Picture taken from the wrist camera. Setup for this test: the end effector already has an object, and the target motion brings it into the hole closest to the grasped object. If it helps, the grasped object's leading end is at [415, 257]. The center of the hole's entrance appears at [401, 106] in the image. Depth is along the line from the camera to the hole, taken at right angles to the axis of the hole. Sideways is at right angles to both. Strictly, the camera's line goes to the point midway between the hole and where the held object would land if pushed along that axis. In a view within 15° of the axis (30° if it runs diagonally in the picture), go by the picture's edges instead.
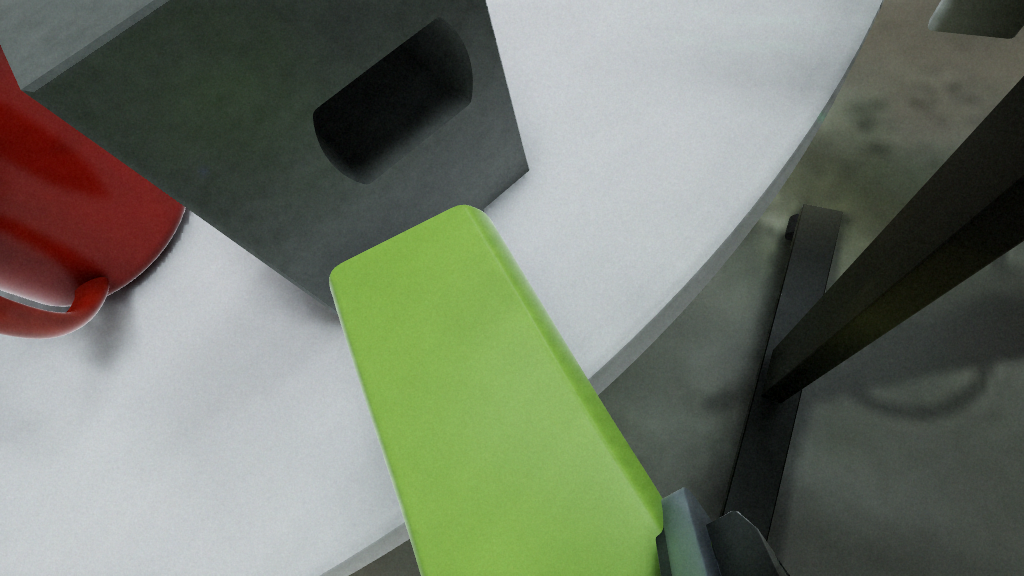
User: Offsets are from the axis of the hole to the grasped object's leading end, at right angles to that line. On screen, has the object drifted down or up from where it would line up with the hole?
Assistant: Down
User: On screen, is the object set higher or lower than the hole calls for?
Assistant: lower
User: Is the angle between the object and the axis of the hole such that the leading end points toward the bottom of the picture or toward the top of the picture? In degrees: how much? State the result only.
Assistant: up, 16.5 deg
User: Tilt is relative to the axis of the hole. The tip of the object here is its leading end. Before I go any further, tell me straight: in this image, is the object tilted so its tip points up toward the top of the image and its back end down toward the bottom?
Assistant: Yes
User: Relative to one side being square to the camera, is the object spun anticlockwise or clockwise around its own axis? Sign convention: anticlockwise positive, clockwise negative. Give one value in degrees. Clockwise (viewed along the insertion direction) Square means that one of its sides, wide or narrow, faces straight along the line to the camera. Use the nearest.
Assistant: +7.2
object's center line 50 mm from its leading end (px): [512, 473]
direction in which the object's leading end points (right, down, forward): [-0.43, -0.82, 0.37]
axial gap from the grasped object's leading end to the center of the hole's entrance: 29.7 mm
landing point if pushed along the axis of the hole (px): [348, 185]
